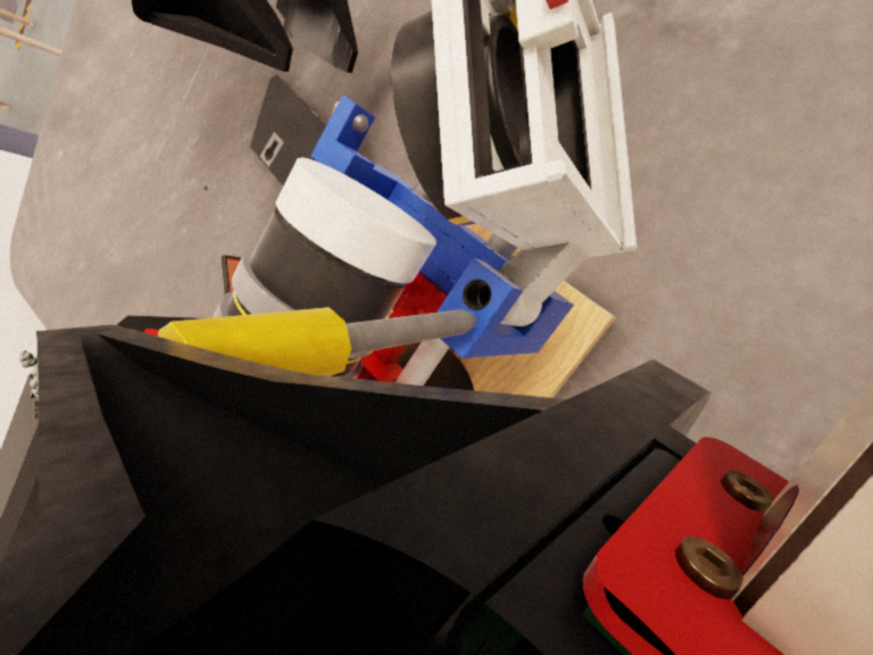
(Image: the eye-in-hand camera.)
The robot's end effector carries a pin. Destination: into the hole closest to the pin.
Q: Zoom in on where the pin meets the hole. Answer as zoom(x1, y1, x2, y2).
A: zoom(370, 240, 510, 380)
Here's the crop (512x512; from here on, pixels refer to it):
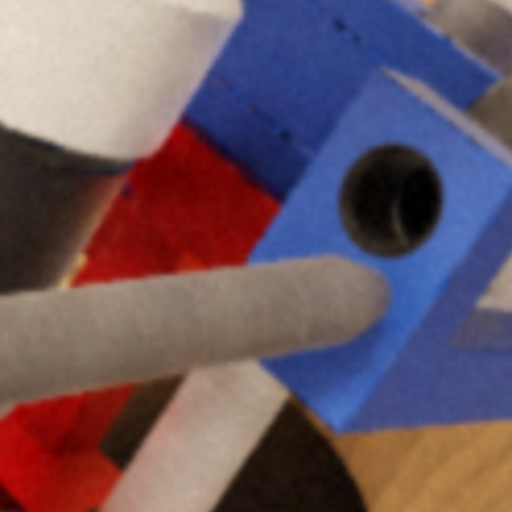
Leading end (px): (372, 293)
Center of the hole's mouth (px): (390, 200)
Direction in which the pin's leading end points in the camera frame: [0.66, -0.10, 0.75]
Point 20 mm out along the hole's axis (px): (273, 179)
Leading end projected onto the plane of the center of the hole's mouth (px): (380, 294)
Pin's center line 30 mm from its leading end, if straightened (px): (177, 280)
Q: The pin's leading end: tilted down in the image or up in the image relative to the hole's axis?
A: Up
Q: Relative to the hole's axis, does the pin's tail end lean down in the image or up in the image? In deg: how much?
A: Down, 8.3°
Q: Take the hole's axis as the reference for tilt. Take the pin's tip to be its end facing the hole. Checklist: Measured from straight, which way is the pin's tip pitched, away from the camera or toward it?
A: The tip is pitched 10.6° toward the camera.
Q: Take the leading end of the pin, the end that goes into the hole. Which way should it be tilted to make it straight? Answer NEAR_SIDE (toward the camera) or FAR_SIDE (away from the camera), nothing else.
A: FAR_SIDE
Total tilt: 13.5°
